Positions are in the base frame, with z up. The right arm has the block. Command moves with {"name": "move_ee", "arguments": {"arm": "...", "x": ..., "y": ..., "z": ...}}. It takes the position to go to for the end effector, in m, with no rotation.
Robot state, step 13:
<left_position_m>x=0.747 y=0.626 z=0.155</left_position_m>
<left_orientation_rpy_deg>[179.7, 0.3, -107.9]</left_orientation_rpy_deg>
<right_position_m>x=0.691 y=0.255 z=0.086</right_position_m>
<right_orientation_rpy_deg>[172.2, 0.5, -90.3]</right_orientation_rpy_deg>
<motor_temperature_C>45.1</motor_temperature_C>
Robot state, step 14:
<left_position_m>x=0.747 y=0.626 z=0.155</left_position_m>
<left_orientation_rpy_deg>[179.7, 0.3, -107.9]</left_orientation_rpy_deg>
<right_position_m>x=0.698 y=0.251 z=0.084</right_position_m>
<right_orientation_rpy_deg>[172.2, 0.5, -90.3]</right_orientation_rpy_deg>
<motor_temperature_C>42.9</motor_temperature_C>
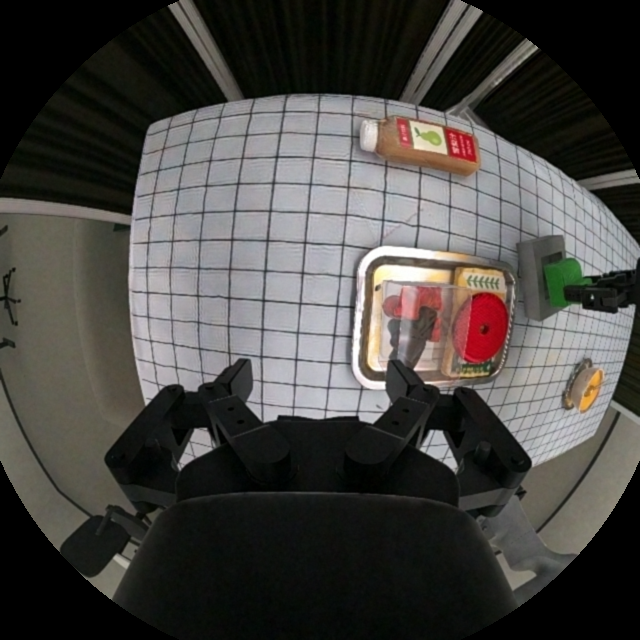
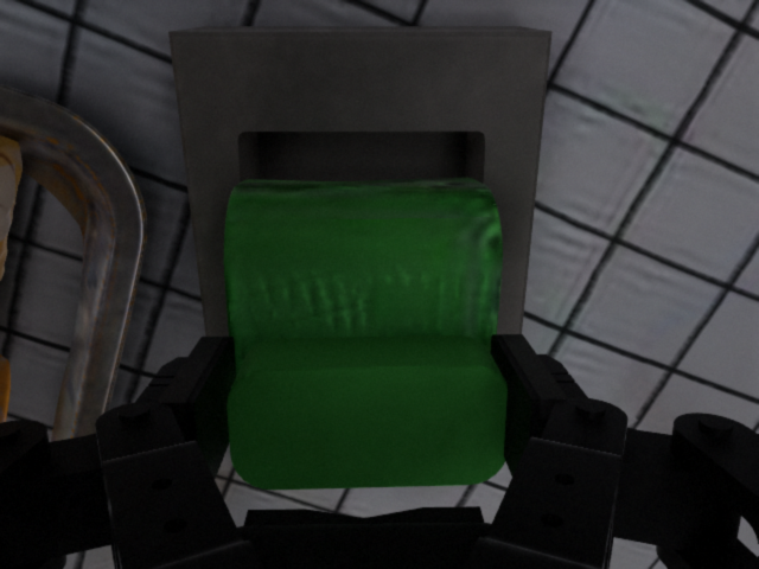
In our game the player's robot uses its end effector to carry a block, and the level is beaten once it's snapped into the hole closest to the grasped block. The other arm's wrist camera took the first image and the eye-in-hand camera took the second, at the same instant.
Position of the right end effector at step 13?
x=0.691 y=0.255 z=0.086

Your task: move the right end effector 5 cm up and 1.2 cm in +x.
{"name": "move_ee", "arguments": {"arm": "right", "x": 0.710, "y": 0.251, "z": 0.134}}
